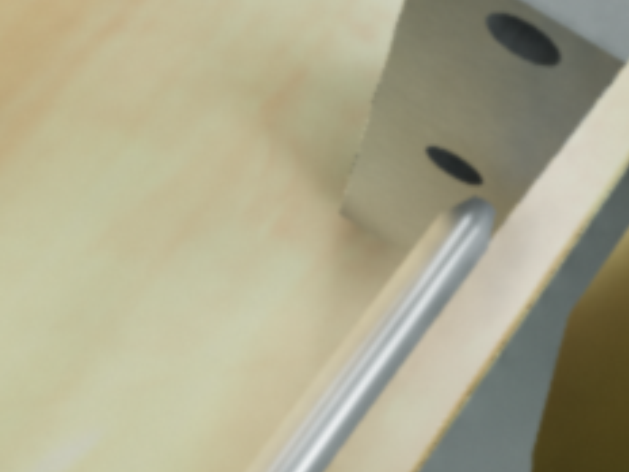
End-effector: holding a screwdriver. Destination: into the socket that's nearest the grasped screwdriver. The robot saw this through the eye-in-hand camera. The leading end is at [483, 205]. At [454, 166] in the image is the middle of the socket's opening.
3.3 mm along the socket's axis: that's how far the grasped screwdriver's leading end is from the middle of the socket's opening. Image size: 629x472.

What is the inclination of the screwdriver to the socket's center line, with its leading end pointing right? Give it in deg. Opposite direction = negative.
4
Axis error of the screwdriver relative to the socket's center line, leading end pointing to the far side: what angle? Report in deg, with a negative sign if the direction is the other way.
5
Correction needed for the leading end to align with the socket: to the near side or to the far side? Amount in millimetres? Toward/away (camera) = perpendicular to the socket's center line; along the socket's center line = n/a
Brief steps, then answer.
Leading end at [483, 205], socket at [454, 166]
Gap along the axis ≈ 3.3 mm
Pushed straight in, it lands at [498, 181]
Its miss has a component of 10.6 px to the near side
Scale that way ≈ 2.78 px/mm
Offset = 10.6 / 2.78 = 3.8 mm
Final answer: far side, 3.8 mm
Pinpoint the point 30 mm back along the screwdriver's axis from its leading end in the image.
[323, 418]
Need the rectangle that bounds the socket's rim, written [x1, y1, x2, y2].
[425, 146, 482, 185]
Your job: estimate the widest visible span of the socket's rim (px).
66 px
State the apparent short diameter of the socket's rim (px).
20 px
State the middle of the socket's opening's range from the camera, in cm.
17.2 cm
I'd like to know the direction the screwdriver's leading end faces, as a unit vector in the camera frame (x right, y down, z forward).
[0.60, -0.73, 0.32]
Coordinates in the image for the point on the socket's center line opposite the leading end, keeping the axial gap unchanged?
[439, 189]
